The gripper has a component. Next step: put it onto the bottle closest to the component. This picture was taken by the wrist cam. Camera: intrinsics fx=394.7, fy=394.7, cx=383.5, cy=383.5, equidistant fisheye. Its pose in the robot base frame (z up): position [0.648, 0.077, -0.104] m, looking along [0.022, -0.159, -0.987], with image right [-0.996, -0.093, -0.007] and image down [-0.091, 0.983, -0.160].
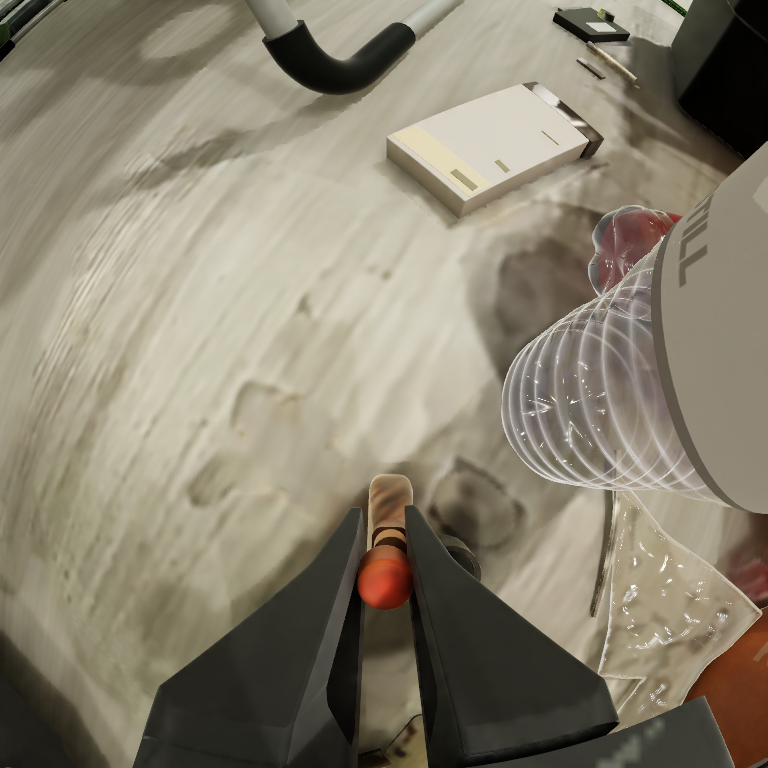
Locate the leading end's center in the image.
[385, 568]
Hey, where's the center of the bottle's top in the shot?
[391, 553]
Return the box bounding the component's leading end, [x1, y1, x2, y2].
[358, 543, 411, 592]
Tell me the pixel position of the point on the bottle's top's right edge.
[409, 553]
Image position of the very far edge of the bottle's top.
[391, 570]
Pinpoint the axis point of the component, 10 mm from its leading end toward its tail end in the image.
[385, 581]
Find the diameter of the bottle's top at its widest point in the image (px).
36 px
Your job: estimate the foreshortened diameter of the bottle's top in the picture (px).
34 px
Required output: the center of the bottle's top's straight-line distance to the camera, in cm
10.4 cm
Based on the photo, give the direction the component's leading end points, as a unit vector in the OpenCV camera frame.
[0.00, 0.16, 0.99]
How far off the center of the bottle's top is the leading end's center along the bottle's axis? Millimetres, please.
6.8 mm
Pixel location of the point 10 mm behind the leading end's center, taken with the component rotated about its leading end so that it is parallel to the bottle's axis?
[384, 581]
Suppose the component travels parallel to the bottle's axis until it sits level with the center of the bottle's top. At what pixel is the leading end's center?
[385, 560]
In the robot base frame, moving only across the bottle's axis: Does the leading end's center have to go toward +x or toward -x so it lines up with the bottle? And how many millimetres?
-x, 1.3 mm
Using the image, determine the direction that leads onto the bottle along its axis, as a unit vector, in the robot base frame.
[0.00, 0.00, -1.00]
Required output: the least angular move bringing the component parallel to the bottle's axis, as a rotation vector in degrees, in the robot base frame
[0, 1, 0]
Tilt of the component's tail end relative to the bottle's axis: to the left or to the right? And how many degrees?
Right, 1 deg
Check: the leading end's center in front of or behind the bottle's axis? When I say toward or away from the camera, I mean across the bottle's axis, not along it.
Behind
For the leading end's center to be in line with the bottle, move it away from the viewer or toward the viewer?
Toward
